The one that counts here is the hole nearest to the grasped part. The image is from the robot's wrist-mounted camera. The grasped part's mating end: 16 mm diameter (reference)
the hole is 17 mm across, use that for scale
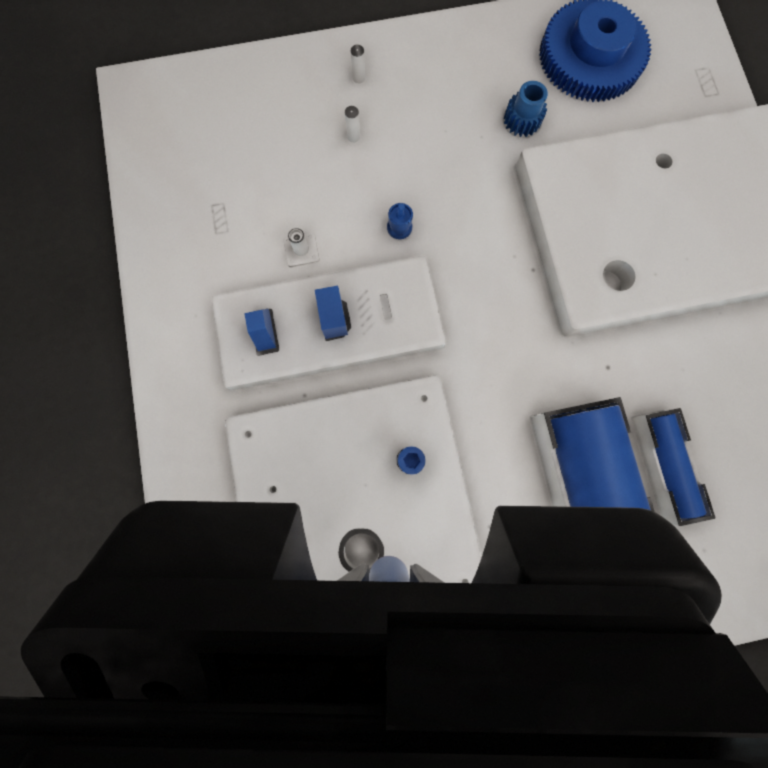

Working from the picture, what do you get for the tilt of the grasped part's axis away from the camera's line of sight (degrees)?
13
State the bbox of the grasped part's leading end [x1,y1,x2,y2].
[369, 555, 408, 597]
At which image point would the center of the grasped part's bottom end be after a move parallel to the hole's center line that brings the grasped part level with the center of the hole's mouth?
(387, 558)
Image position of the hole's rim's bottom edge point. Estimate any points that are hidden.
(361, 571)
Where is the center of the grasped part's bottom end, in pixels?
(388, 576)
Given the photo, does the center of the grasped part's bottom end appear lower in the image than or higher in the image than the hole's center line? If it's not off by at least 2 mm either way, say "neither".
Lower
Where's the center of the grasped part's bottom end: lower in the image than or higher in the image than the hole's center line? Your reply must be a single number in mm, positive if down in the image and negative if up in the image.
3
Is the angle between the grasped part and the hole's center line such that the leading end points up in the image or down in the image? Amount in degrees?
1 degree down
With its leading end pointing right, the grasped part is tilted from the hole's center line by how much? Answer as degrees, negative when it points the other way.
1
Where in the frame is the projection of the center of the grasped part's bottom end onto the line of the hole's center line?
(357, 568)
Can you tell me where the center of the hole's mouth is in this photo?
(361, 552)
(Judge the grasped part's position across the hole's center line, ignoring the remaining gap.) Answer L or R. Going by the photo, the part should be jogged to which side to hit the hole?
L
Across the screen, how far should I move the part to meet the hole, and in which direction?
13 mm to the left
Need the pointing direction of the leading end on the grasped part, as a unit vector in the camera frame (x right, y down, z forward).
[0.00, 0.19, 0.98]
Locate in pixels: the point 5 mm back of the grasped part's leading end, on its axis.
(389, 579)
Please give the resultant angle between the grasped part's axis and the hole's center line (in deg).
1
